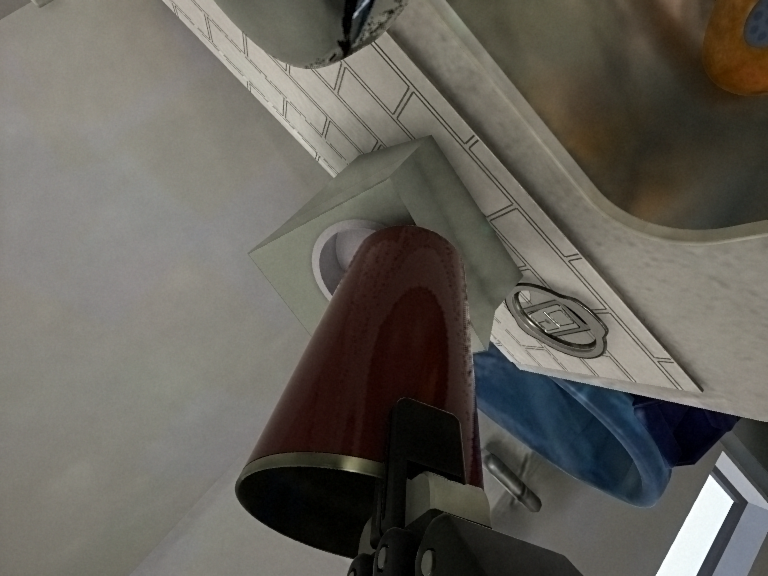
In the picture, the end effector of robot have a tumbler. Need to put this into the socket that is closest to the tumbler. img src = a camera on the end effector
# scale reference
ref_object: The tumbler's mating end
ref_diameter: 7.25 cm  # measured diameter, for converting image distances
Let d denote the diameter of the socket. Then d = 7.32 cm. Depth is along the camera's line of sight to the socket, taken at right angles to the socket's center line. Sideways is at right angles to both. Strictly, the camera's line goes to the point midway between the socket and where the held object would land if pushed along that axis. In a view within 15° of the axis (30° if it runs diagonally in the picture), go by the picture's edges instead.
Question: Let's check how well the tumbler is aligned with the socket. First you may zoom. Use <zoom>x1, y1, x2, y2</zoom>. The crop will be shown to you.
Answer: <zoom>150, 106, 620, 576</zoom>
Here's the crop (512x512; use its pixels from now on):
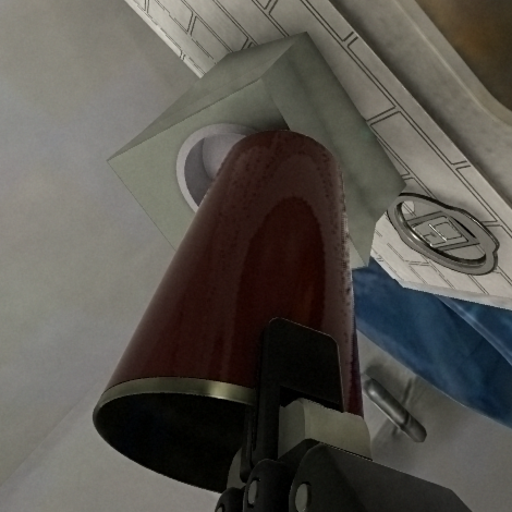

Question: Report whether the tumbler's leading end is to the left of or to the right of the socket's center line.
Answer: right

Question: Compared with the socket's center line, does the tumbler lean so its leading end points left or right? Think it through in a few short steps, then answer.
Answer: Leading end at [281, 180]
50 mm back along its center line: [268, 245]
If it were straight, that would be at [251, 234]
The difference has a component of 20.1 px right
At about 2.09 px/mm, that's 20.1 / 2.09 = 9.6 mm
Its tail end leans asin(9.6 / 50) = 11° that way, so its leading end points left
Final answer: left

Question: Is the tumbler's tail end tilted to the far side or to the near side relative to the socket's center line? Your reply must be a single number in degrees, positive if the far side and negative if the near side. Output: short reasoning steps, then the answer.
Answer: Leading end at [281, 180]
50 mm back along its center line: [268, 245]
If it were straight, that would be at [251, 234]
The difference has a component of 1.3 px to the far side
At about 1.51 px/mm, that's 1.3 / 1.51 = 0.9 mm
Its tail end leans asin(0.9 / 50) = 1° that way, so its leading end points to the near side
Final answer: 1

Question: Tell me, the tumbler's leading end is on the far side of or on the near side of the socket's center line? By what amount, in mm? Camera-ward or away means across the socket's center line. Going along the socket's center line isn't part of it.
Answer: near side, 27.5 mm

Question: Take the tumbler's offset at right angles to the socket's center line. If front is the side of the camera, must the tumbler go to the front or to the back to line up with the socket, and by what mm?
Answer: To the back, 27.5 mm.
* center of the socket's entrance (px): [237, 186]
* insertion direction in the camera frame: [0.33, -0.55, 0.77]
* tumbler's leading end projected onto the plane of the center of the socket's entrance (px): [285, 173]
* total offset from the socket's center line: 34.1 mm
